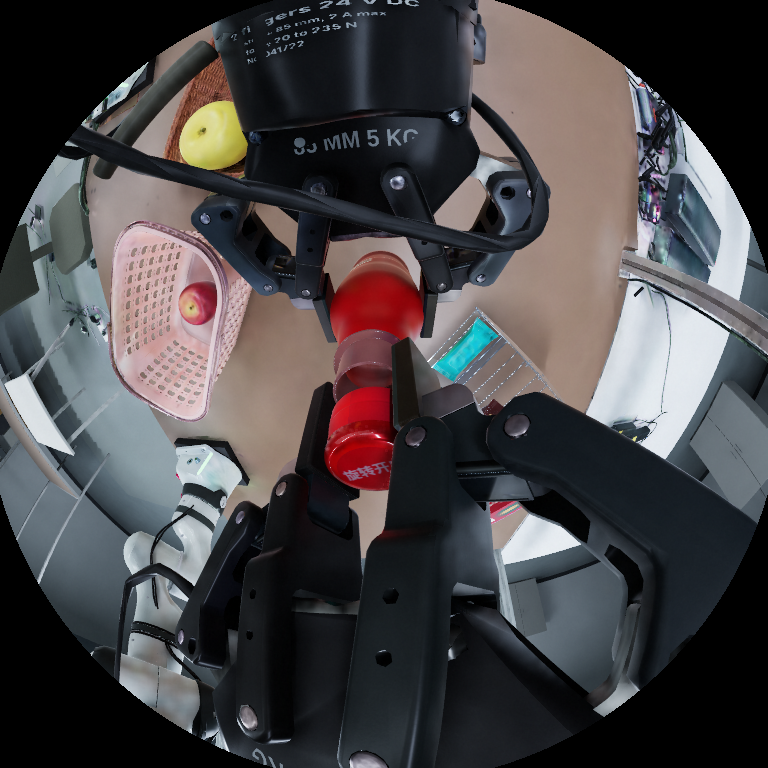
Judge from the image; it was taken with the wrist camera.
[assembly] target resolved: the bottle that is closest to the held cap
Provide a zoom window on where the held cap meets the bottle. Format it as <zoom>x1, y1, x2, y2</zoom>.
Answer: <zoom>280, 290, 490, 500</zoom>
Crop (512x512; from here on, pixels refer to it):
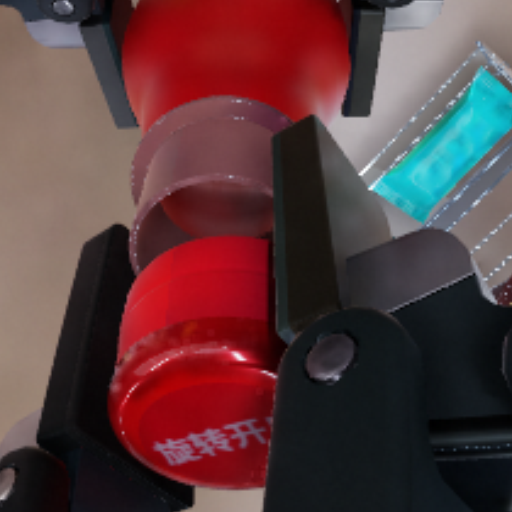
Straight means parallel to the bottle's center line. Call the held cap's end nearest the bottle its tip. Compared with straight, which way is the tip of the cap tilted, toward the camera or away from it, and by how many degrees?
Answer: Toward the camera, 4°
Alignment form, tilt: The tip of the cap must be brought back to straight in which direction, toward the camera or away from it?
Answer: The tip must be brought back 4° away from the camera.
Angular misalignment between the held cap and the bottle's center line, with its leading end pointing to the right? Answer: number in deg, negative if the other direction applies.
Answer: 0
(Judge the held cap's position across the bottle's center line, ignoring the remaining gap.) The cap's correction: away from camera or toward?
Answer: Toward the camera.
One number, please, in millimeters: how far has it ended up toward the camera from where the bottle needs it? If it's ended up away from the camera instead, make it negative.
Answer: -7.6 mm
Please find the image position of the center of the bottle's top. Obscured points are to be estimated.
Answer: (219,256)
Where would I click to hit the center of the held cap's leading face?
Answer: (233,317)
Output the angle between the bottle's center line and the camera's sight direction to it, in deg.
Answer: 36 deg
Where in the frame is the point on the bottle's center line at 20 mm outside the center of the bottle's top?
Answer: (210,369)
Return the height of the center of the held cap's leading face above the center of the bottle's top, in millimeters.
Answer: 2.9 mm
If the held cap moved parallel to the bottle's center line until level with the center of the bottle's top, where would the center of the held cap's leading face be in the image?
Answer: (234,303)
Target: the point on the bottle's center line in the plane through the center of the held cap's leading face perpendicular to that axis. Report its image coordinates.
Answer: (218,270)
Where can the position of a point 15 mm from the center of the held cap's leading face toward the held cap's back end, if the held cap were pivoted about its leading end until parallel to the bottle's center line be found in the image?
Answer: (229,403)
